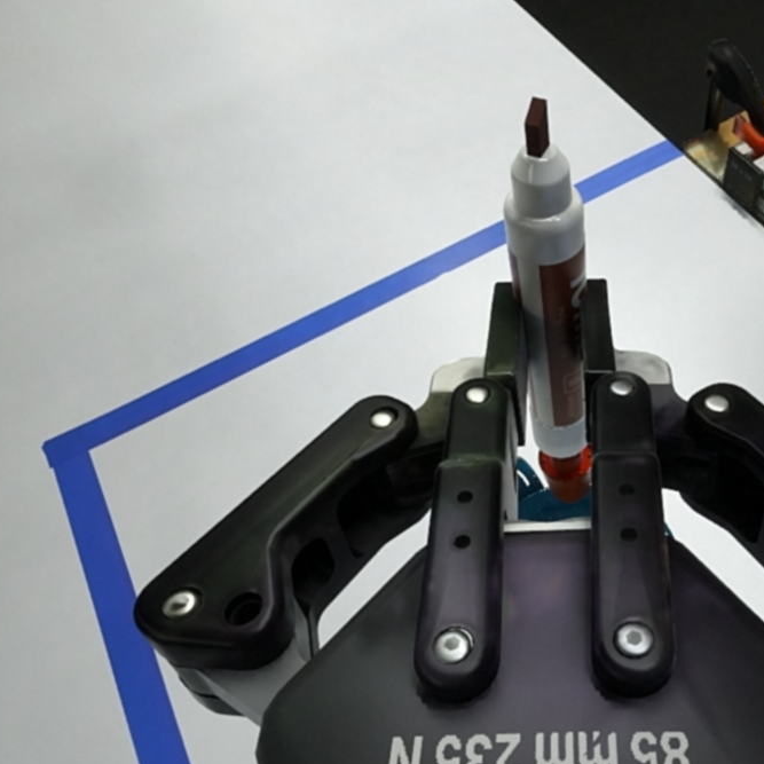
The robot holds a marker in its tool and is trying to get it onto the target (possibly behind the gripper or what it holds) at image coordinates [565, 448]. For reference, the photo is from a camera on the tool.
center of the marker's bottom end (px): x=561, y=433
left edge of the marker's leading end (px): x=533, y=436
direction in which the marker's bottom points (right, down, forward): [0.04, 0.57, 0.82]
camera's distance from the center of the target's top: 24.1 cm
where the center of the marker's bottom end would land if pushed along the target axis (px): x=564, y=448

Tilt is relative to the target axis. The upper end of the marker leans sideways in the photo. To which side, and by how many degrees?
Right, 2°

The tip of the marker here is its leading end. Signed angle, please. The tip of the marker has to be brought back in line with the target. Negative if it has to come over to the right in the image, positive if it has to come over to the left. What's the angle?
-2°

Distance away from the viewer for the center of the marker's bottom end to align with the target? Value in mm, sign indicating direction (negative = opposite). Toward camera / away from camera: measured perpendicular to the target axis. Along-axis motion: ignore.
0.0

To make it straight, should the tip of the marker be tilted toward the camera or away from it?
The tip should be tilted 4° away from the camera.

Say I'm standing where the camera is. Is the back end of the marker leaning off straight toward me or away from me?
Away
